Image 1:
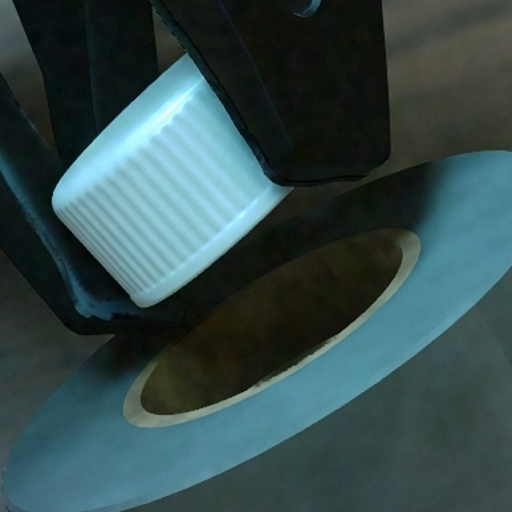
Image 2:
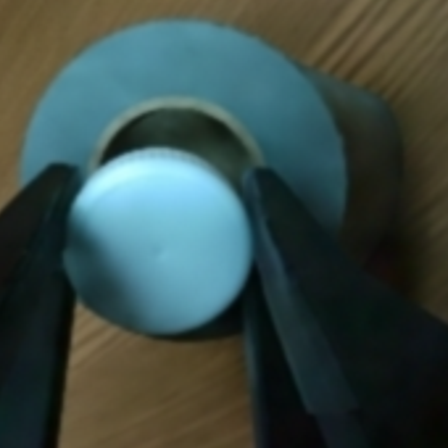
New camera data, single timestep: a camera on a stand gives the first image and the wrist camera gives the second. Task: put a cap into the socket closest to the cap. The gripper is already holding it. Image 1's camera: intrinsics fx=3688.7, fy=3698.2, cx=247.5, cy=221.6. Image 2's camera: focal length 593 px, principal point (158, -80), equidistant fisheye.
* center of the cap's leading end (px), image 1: (246, 208)
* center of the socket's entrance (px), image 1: (270, 325)
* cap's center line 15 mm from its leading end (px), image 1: (148, 103)
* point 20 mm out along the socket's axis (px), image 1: (173, 166)
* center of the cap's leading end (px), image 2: (158, 231)
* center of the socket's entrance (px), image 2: (174, 187)
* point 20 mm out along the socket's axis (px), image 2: (147, 204)
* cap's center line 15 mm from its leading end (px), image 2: (157, 251)
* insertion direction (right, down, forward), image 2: [0.24, 0.29, 0.93]
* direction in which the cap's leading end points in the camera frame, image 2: [0.00, 0.31, 0.95]
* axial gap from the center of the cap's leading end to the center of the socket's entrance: 0.0108 m
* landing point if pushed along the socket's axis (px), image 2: (171, 219)
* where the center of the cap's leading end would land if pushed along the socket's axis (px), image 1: (297, 292)
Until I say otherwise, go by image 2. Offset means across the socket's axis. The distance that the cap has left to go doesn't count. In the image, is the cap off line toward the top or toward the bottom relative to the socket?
Toward the bottom
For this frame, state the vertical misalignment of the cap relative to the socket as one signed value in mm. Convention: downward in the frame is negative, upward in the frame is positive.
-6.7 mm
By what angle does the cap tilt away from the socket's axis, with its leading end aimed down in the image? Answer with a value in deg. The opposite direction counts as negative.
1
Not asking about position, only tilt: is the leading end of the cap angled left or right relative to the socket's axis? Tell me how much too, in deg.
left, 14 degrees
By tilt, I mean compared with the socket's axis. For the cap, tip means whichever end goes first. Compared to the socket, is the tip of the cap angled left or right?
Left.
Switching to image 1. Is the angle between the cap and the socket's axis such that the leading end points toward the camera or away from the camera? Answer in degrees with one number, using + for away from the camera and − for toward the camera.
-7
